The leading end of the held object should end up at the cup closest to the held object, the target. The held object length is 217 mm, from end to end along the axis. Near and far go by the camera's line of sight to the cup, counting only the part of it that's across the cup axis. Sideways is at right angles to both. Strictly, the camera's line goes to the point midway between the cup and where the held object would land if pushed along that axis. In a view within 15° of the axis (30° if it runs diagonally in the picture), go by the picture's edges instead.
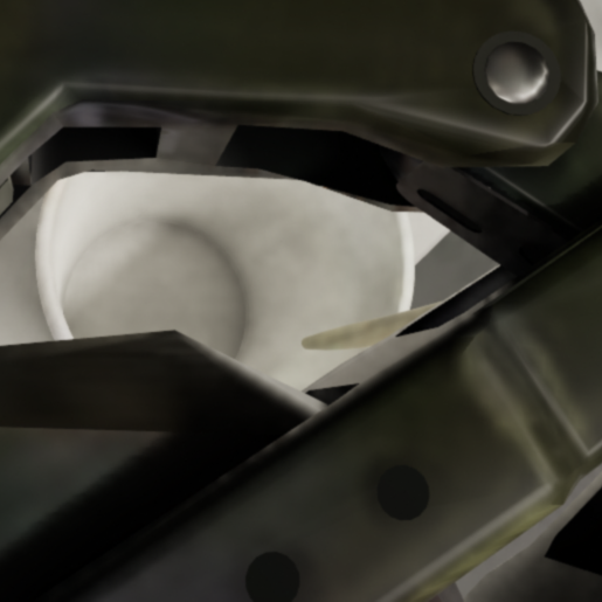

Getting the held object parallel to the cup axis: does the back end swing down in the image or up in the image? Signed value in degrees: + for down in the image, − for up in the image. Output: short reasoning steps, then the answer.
Leading end at (307, 343)
50 mm back along its center line: (379, 319)
If it were straight, that would be at (375, 315)
The difference has a component of 4.3 px down in the image
At about 5.37 px/mm, that's 4.3 / 5.37 = 0.8 mm
Its back end leans asin(0.8 / 50) = 1° that way, so its leading end points up in the image
=> -1

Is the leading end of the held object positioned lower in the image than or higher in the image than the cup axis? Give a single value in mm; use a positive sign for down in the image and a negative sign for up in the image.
26.5

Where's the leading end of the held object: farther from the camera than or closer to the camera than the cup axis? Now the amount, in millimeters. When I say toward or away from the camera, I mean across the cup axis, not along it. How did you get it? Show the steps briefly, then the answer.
Leading end at (307, 343), cup at (231, 250)
Gap along the axis ≈ 0.8 mm
Pushed straight in, it lands at (306, 344)
Its miss has a component of 18.9 px farther from the camera
Scale that way ≈ 4.22 px/mm
Offset = 18.9 / 4.22 = 4.5 mm
=> 4.5 mm farther
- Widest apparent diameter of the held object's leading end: 13 px
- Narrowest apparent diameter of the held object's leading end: 12 px
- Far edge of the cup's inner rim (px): (377, 168)
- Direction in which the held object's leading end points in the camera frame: [-0.22, 0.33, 0.92]
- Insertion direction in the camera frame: [-0.21, 0.34, 0.92]
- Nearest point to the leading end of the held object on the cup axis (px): (232, 249)
